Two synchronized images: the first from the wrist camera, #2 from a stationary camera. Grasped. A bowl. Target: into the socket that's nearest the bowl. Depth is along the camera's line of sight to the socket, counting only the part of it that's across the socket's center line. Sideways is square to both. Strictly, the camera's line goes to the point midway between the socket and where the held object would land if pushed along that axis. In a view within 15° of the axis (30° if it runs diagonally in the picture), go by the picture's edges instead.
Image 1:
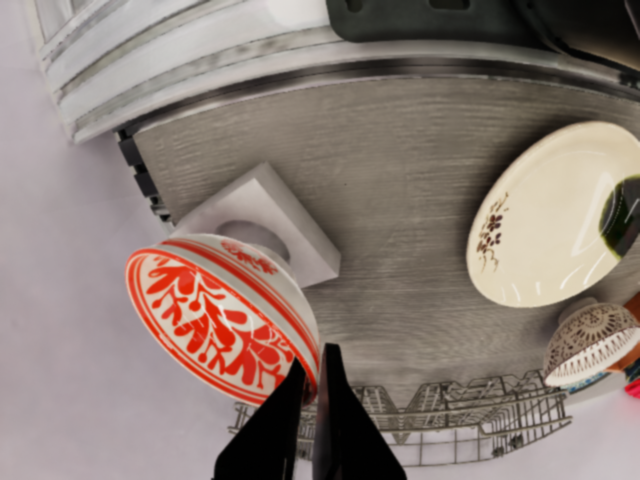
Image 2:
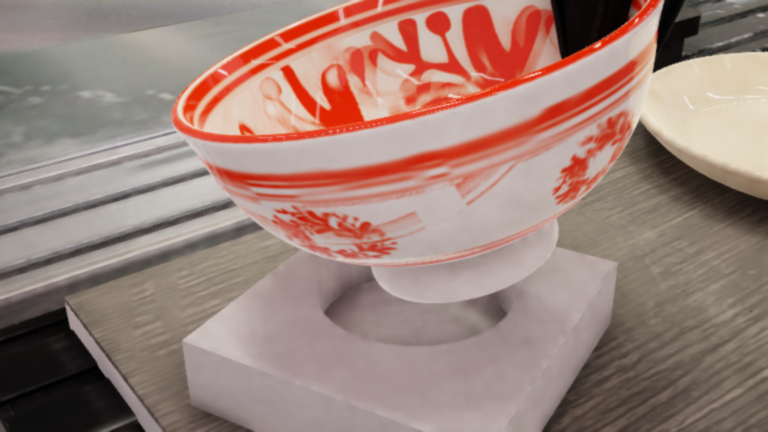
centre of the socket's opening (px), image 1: (249, 252)
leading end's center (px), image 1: (262, 275)
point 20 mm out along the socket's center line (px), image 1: (239, 276)
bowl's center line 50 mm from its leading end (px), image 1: (217, 333)
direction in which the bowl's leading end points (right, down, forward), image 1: [0.34, -0.51, 0.79]
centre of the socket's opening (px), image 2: (415, 287)
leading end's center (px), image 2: (465, 253)
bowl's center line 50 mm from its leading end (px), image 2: (418, 74)
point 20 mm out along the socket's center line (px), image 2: (415, 221)
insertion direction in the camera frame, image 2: [0.01, 0.88, 0.47]
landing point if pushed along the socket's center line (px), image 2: (464, 290)
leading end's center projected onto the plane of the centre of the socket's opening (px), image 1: (267, 262)
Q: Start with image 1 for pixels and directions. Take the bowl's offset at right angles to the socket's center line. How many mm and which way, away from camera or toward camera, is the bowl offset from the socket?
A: 2 mm away from the camera.
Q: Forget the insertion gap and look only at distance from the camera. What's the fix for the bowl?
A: Move it toward the camera.
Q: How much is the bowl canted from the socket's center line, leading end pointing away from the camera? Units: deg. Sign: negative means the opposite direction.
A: +3
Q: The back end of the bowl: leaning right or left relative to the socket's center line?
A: left
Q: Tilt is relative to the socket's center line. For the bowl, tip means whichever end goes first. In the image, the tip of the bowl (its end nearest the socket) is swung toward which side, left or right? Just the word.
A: right
